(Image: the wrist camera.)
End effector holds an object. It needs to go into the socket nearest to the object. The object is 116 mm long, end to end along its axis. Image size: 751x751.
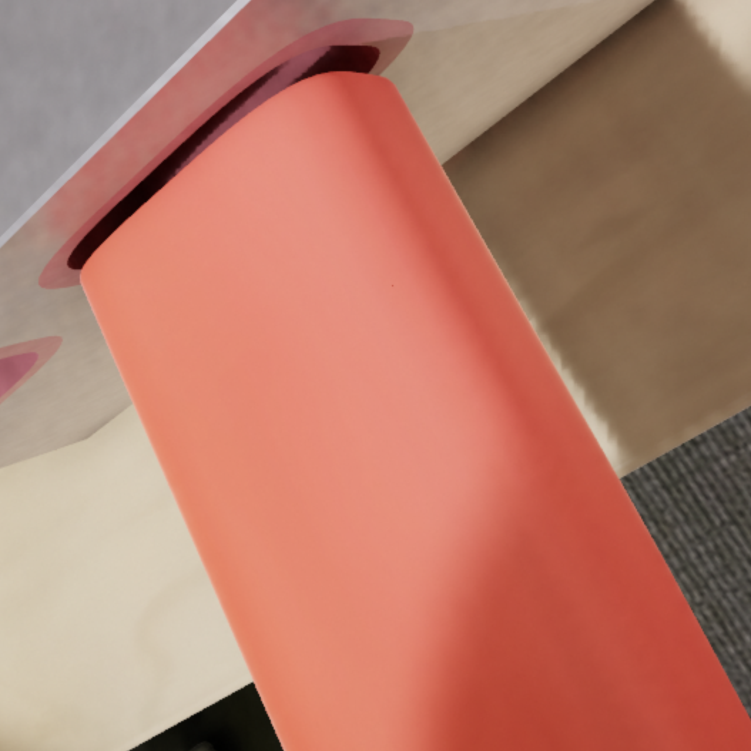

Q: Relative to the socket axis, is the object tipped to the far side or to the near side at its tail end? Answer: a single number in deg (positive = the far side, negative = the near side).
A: -5
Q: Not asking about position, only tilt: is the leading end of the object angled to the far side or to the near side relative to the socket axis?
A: Far side
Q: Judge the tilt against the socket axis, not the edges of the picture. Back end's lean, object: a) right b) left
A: b
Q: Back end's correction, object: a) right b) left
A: a
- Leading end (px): x=229, y=186
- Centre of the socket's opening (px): x=217, y=165
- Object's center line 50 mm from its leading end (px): x=457, y=649
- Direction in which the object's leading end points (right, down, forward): [-0.42, -0.84, 0.33]
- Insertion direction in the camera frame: [-0.48, -0.84, 0.25]
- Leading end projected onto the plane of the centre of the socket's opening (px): x=217, y=165
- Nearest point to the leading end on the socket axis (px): x=229, y=185
